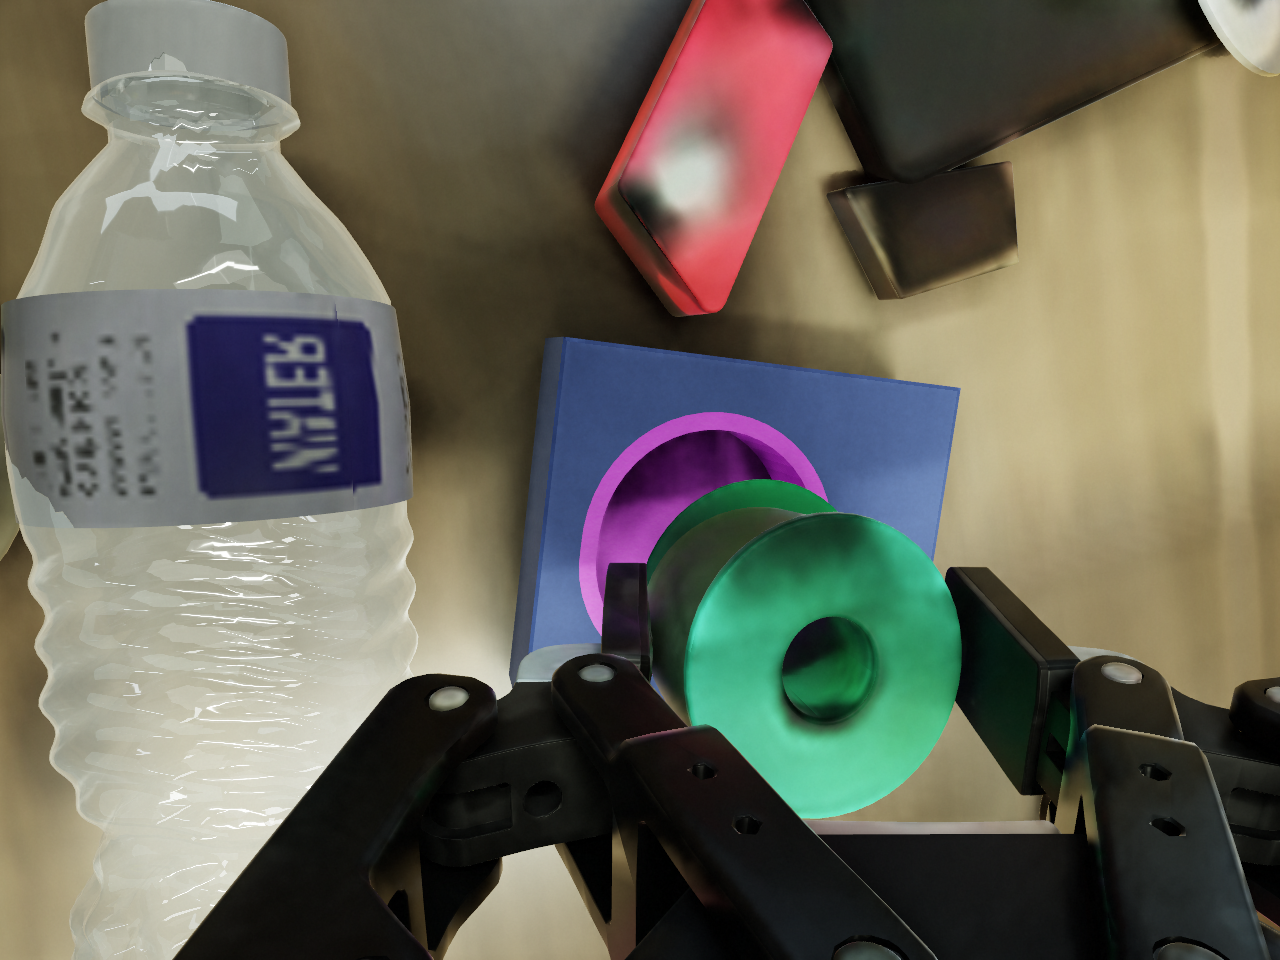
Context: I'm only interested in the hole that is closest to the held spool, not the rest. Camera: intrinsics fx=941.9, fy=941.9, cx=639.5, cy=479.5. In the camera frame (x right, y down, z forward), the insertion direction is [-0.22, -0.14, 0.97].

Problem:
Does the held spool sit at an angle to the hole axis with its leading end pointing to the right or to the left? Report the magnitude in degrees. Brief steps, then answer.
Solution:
Leading end at (755, 604)
30 mm back along its center line: (816, 652)
If it were straight, that would be at (816, 652)
The difference has a component of 0.4 px to the right
At about 5.64 px/mm, that's 0.4 / 5.64 = 0.1 mm
Its back end leans asin(0.1 / 30) = 0° that way
=> 0°

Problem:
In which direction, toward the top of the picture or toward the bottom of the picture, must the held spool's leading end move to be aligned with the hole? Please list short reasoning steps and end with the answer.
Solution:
Leading end at (755, 604), hole at (709, 550)
Gap along the axis ≈ 18.4 mm
Pushed straight in, it lands at (726, 582)
Its miss has a component of 32.9 px toward the bottom of the picture
Scale that way ≈ 4.55 px/mm
Offset = 32.9 / 4.55 = 7.2 mm
=> up
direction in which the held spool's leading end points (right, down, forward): [-0.23, -0.14, 0.96]
